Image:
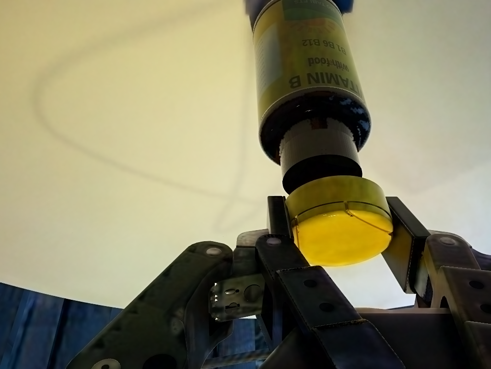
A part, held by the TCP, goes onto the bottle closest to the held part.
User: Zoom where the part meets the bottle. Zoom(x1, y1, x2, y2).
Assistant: zoom(240, 110, 430, 300)
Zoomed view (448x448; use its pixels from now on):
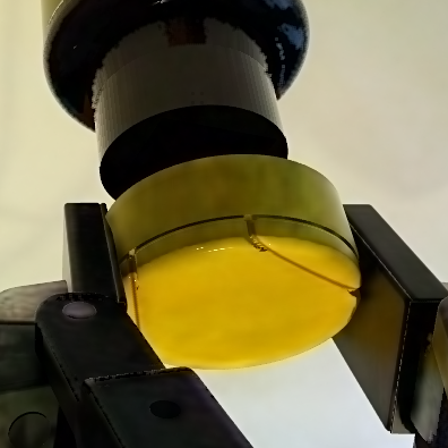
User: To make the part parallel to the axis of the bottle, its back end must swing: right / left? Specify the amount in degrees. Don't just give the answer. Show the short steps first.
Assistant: Leading end at (219, 227)
10 mm back along its center line: (228, 279)
If it were straight, that would be at (229, 279)
The difference has a component of 0.6 px left
At about 6.36 px/mm, that's 0.6 / 6.36 = 0.1 mm
Its back end leans asin(0.1 / 10) = 1° that way, so its leading end points right
=> Right, 1°
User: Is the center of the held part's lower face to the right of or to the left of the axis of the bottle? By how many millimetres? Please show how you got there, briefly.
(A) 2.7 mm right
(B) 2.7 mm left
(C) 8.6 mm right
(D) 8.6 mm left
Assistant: Leading end at (219, 227), bottle at (192, 165)
Gap along the axis ≈ 11.8 mm
Pushed straight on, it lands at (209, 170)
Its miss has a component of 15.7 px right
Scale that way ≈ 5.89 px/mm
Offset = 15.7 / 5.89 = 2.7 mm
=> A
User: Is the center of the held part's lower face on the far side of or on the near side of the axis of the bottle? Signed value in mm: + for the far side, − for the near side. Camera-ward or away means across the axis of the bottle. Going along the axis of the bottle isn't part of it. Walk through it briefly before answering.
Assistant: Leading end at (219, 227), bottle at (192, 165)
Gap along the axis ≈ 11.8 mm
Pushed straight on, it lands at (209, 170)
Its miss has a component of 7.2 px to the far side
Scale that way ≈ 3.38 px/mm
Offset = 7.2 / 3.38 = 2.1 mm
=> 2.1
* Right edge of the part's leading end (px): (342, 208)
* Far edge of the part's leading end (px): (228, 285)
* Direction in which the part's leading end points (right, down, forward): [-0.01, -0.80, 0.60]
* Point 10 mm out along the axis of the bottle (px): (200, 213)
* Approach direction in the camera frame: [-0.02, -0.81, 0.59]
